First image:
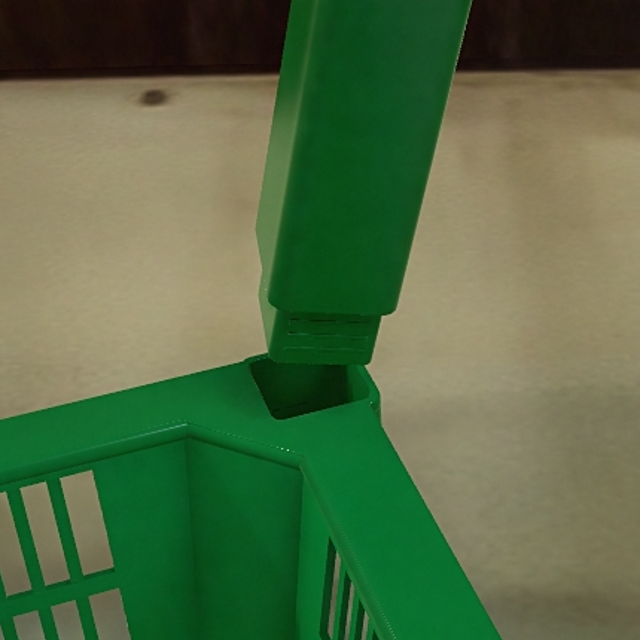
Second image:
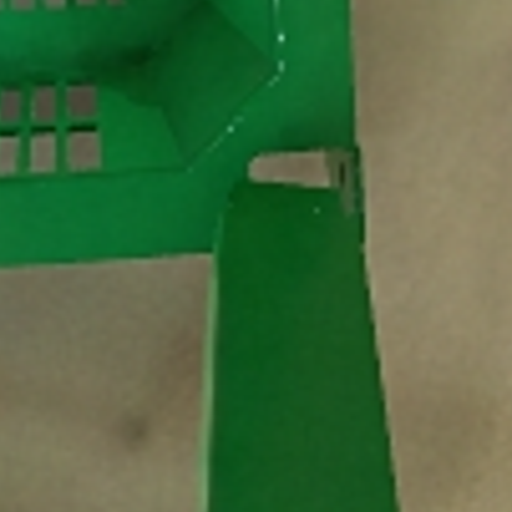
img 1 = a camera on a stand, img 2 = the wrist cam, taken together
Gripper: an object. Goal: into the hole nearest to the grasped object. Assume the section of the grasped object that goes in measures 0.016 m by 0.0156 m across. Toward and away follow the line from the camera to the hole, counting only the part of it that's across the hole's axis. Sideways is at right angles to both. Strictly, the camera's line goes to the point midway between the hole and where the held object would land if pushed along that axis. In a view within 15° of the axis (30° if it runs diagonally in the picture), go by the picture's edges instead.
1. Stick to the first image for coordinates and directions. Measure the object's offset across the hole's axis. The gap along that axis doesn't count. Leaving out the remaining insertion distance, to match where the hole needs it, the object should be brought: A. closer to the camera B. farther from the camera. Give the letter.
B
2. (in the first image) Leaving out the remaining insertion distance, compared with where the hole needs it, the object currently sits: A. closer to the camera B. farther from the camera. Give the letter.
A
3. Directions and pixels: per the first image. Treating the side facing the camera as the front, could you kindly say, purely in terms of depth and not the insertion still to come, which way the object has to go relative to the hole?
Toward the back
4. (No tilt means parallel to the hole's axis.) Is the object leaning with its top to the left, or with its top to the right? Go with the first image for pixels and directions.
Top to the right
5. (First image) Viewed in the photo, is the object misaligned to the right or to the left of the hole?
Right
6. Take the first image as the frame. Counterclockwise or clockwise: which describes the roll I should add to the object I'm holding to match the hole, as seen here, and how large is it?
Counterclockwise, 10°.
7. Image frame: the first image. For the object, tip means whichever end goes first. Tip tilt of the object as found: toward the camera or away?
As found, the tip is tilted 4° away from the camera.
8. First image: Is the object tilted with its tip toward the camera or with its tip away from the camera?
It's tilted 4° with its tip away from the camera.
